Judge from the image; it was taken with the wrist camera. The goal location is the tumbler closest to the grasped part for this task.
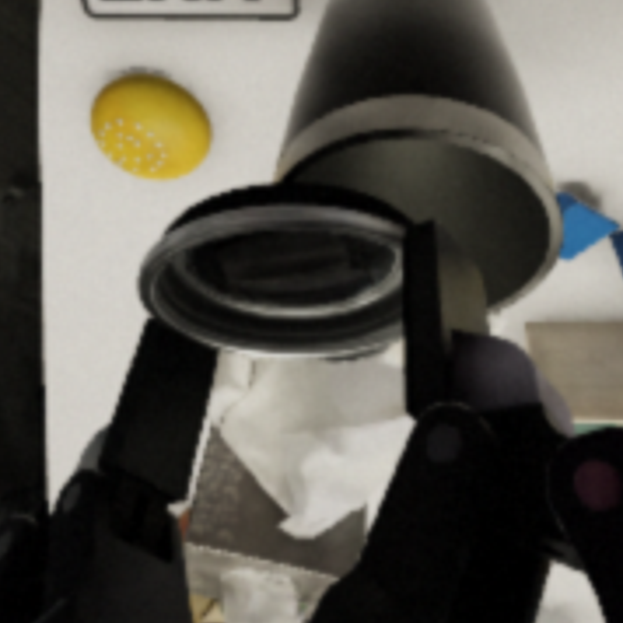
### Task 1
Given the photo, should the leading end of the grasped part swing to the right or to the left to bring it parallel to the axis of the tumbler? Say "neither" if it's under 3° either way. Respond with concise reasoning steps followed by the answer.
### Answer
Leading end at [292, 257]
10 mm back along its center line: [292, 296]
If it were straight, that would be at [286, 291]
The difference has a component of 5.7 px to the right
At about 4.31 px/mm, that's 5.7 / 4.31 = 1.3 mm
Its back end leans asin(1.3 / 10) = 7° that way, so its leading end points to the left
Answer: right

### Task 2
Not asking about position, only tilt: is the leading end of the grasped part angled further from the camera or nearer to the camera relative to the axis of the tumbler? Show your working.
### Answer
If it were straight, the grasped part would be seen about 51° from end-on
It's seen about 61° from end-on
Its back end leans 61 - 51 = 10° further from the camera, so its leading end points nearer to the camera
Answer: nearer
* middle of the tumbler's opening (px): [406, 242]
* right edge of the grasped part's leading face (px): [426, 256]
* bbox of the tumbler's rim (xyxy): [276, 139, 550, 320]
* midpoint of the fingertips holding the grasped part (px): [300, 270]
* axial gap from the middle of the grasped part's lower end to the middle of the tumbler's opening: 7.2 mm
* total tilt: 13°
